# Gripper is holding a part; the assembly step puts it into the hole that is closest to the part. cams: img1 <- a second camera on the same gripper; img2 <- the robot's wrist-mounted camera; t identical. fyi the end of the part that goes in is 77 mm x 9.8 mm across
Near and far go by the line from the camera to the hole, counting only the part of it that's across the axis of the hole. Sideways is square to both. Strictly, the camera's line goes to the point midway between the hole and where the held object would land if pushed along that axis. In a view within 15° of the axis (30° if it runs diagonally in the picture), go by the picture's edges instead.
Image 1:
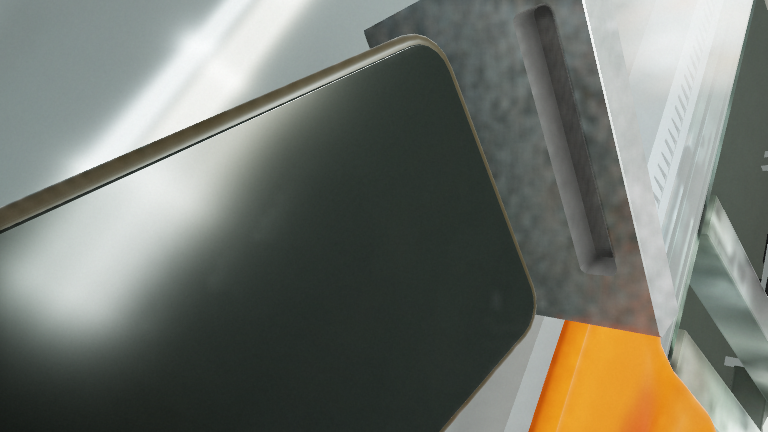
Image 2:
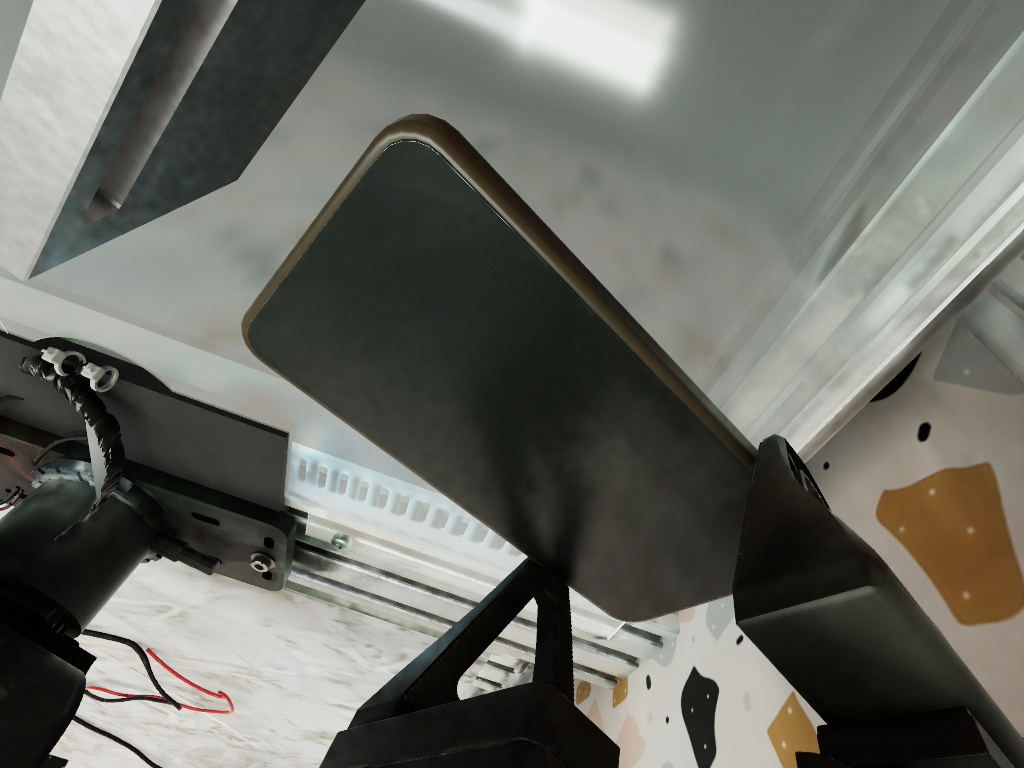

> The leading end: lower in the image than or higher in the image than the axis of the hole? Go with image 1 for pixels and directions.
Higher
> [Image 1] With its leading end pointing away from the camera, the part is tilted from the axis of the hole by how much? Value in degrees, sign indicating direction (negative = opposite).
-2
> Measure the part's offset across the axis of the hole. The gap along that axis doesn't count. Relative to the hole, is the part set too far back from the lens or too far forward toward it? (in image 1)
Too far back from the lens, 1.3 mm.
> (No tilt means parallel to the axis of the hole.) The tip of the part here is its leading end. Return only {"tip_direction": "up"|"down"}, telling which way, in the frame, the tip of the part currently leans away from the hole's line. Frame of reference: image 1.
{"tip_direction": "up"}
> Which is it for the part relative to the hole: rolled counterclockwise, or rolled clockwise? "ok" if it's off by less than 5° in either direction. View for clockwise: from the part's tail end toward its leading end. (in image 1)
ok
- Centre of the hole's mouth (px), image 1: (567, 152)
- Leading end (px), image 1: (483, 184)
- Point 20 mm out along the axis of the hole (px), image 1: (529, 181)
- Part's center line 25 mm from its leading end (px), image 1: (415, 237)
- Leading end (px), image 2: (307, 230)
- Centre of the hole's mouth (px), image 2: (171, 86)
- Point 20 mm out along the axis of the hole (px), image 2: (261, 174)
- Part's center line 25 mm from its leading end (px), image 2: (397, 308)
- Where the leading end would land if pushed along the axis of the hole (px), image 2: (173, 102)
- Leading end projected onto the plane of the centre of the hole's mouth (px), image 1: (551, 138)
